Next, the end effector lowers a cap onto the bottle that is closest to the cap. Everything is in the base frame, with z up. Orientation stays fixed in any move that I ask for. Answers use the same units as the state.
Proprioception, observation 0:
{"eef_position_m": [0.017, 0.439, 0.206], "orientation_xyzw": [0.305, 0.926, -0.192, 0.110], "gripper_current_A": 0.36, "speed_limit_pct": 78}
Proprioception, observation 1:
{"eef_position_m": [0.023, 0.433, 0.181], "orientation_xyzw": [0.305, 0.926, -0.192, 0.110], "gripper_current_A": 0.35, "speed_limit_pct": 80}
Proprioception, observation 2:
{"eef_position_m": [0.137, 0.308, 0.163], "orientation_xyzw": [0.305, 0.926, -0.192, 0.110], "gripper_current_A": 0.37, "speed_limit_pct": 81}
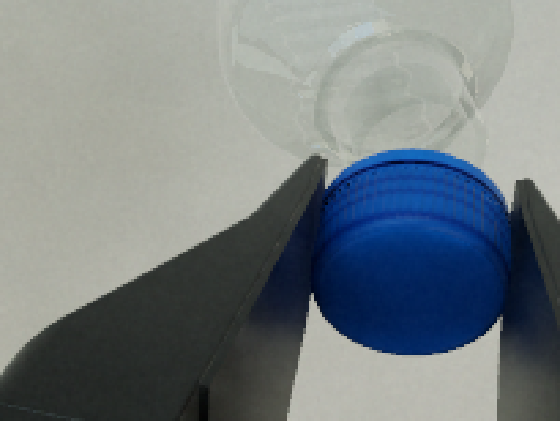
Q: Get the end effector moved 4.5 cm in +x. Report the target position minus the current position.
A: [0.045, 0.000, 0.000]
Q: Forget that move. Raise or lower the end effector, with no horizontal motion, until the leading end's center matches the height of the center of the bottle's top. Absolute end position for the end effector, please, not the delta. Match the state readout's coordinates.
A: [0.137, 0.308, 0.145]
